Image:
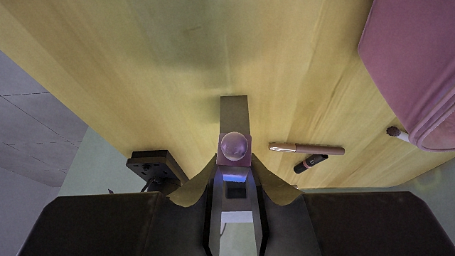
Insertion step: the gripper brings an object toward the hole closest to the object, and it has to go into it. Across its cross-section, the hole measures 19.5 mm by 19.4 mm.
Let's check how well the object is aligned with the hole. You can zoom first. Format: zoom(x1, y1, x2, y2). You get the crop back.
zoom(180, 90, 290, 200)
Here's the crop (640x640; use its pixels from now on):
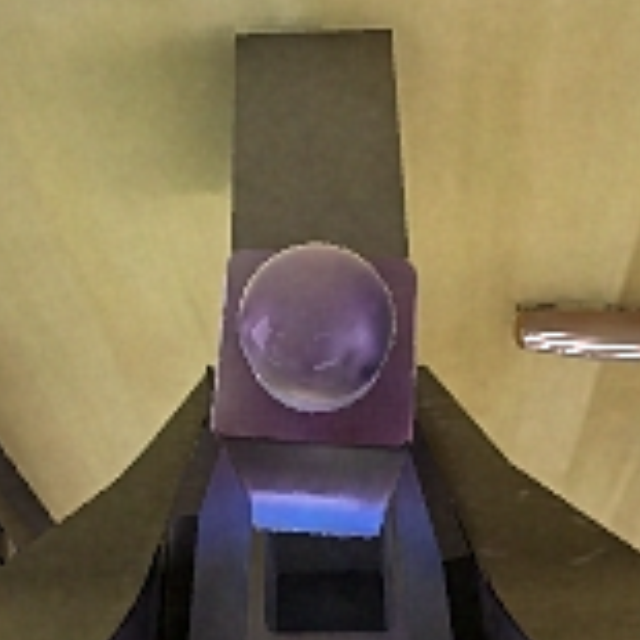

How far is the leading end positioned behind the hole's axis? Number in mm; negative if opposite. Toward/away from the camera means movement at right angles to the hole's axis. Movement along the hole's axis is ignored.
11

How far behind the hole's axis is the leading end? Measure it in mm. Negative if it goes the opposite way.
11

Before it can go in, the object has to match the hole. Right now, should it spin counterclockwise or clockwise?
counterclockwise

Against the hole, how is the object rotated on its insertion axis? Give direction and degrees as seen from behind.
Clockwise 5°

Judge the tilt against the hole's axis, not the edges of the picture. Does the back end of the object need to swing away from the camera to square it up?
Yes

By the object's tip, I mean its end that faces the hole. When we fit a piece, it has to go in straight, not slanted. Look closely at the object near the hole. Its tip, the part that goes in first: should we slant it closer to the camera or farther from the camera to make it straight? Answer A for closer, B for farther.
A

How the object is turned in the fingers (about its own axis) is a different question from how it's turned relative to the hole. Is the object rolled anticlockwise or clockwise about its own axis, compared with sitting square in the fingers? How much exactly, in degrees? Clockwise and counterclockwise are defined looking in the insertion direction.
Clockwise, 6°

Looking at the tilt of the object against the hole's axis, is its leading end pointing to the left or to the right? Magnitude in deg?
0°

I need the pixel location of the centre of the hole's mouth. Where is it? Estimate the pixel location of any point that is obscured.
[328, 567]

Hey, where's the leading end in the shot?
[319, 468]

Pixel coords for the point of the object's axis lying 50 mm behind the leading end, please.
[317, 389]

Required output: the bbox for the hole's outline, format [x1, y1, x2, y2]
[264, 503, 396, 634]

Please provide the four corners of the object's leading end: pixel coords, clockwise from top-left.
[262, 402], [384, 410], [378, 538], [252, 528]

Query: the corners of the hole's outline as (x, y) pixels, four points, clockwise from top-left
[264, 506], [389, 503], [396, 632], [264, 634]

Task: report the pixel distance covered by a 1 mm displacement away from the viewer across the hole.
6.6

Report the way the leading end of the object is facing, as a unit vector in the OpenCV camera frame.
[0.04, 0.36, 0.93]

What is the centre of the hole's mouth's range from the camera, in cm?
18.8 cm

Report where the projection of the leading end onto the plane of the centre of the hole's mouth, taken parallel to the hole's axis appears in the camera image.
[320, 498]
